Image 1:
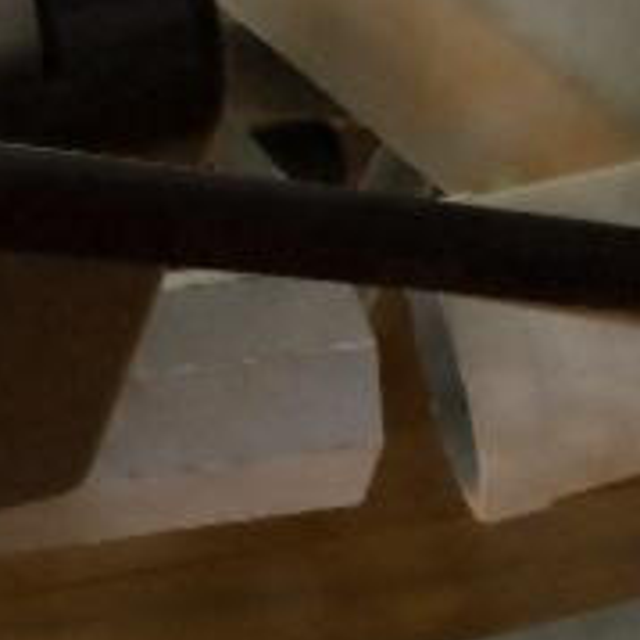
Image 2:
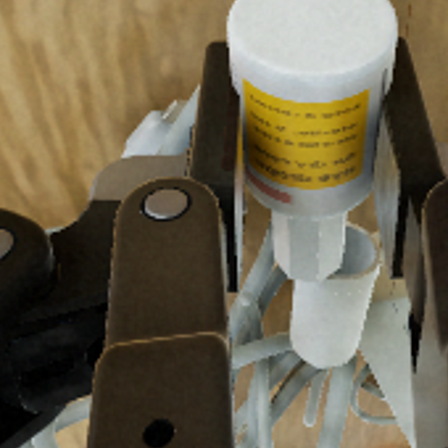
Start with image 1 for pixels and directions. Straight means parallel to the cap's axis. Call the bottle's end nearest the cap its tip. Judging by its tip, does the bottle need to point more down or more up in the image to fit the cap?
up
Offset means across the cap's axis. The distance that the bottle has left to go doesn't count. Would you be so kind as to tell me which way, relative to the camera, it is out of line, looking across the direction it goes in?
Toward the camera
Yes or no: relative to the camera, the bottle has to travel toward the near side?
No
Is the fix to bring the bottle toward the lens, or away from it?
Away from the lens, 12.4 mm.
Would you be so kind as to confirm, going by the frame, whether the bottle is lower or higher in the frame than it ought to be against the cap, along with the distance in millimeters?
Higher, 0.9 mm
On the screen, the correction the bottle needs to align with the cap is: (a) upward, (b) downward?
(b) downward
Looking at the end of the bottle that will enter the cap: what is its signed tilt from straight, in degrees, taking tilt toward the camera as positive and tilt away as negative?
-15°
